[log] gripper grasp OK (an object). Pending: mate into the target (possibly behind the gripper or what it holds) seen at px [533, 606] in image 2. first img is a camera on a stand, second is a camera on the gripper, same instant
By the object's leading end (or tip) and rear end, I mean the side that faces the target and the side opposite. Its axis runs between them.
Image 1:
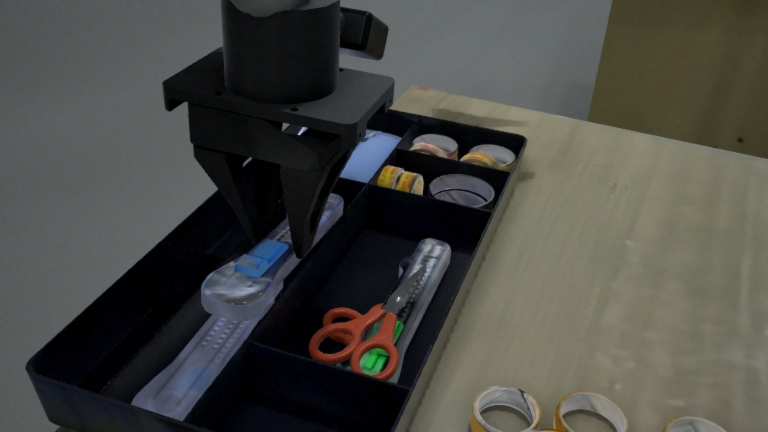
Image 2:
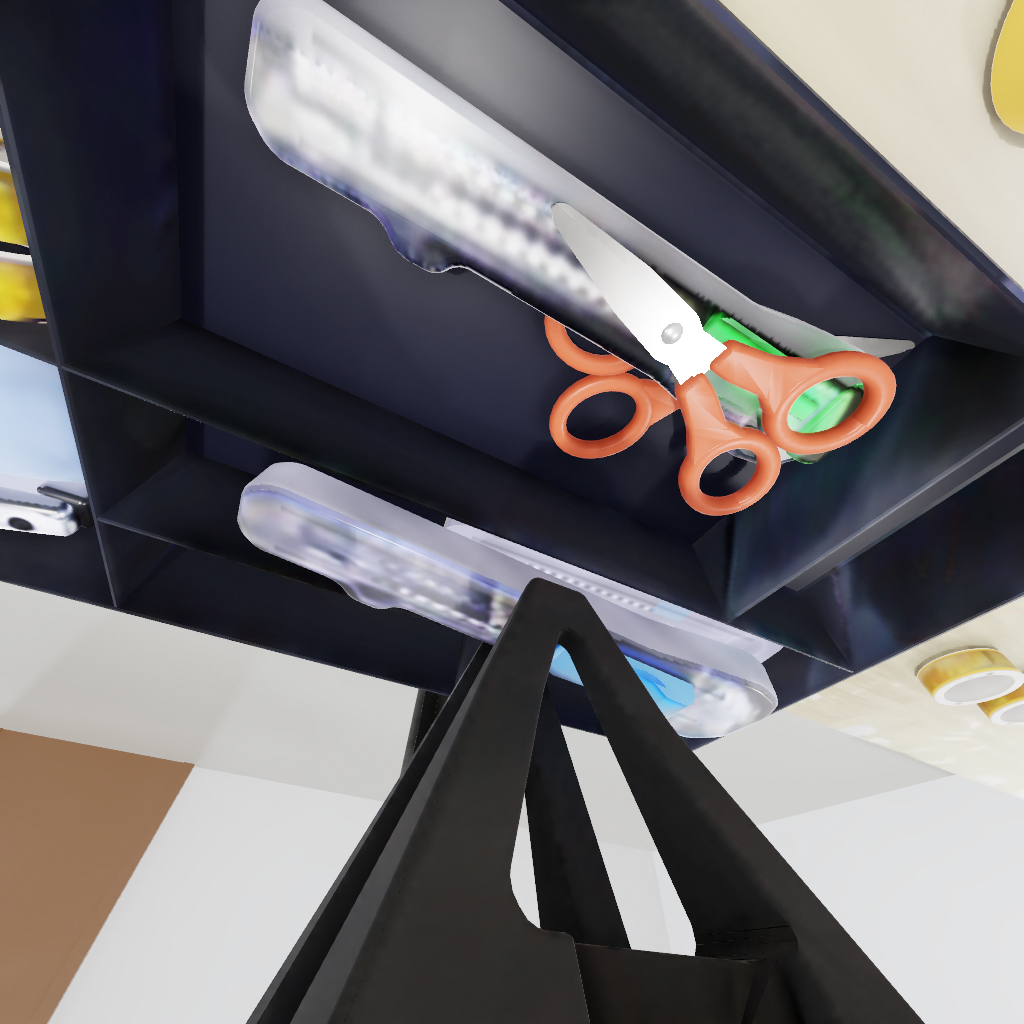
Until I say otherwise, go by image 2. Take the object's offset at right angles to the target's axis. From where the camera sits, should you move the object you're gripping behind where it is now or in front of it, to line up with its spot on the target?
Behind
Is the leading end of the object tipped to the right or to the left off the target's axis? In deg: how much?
5° right
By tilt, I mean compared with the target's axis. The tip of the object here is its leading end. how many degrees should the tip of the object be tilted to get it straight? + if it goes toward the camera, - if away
+4°
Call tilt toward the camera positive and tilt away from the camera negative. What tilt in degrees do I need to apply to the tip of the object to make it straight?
+4°
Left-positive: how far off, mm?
2.5 mm
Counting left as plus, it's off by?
2.5 mm
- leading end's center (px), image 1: (278, 252)
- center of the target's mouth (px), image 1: (259, 268)
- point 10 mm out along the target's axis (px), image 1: (258, 254)
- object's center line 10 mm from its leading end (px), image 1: (279, 237)
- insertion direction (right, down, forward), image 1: [-0.05, 0.84, 0.54]
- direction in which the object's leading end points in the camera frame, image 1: [-0.10, 0.89, 0.45]
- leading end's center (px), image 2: (524, 608)
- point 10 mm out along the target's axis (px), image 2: (533, 635)
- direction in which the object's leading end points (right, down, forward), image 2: [0.12, -0.59, 0.80]
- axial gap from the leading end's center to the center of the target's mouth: 9.0 mm
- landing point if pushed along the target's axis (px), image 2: (524, 583)
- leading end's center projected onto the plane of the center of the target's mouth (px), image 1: (278, 265)
